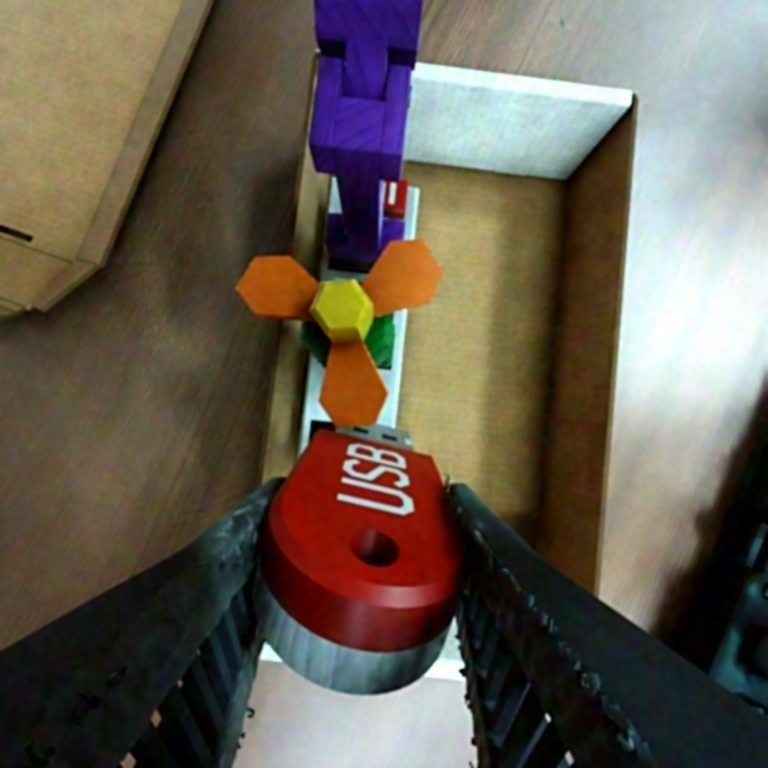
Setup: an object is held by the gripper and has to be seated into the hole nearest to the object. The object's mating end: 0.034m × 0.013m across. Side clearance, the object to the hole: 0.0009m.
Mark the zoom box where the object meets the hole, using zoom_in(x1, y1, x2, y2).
zoom_in(190, 400, 530, 740)
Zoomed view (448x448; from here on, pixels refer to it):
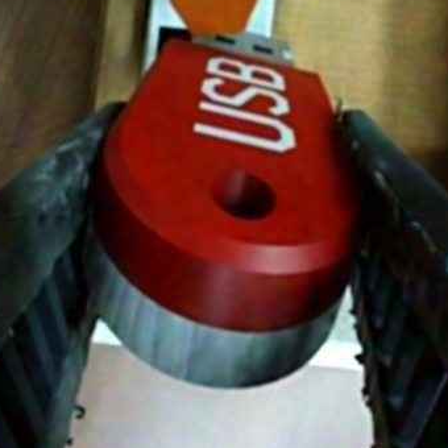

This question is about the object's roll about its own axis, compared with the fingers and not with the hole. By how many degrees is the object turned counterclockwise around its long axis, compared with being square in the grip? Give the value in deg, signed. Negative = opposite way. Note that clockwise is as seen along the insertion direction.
-12

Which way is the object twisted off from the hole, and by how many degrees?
Clockwise, 9°

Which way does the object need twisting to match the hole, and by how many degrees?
Counterclockwise, 9°

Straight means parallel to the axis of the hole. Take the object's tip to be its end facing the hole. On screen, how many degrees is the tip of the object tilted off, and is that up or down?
13°, up

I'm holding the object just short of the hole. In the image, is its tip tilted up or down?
Up

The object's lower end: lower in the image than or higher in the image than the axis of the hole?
Higher

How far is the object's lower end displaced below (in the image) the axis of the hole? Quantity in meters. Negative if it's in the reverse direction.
-0.0073
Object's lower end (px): (240, 45)
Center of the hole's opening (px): (205, 55)
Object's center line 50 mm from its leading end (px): (235, 108)
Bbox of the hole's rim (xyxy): [158, 30, 252, 81]
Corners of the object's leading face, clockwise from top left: (201, 18), (287, 40), (278, 70), (193, 49)
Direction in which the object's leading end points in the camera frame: [-0.01, -0.17, 0.98]

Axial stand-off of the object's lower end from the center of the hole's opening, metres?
Can't tell exactly when looking along the axis: about 0.0120 to 0.0310 m. A look from the side would settle it.
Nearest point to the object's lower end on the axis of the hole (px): (199, 64)
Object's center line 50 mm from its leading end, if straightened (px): (237, 66)
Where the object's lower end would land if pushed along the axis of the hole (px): (241, 38)
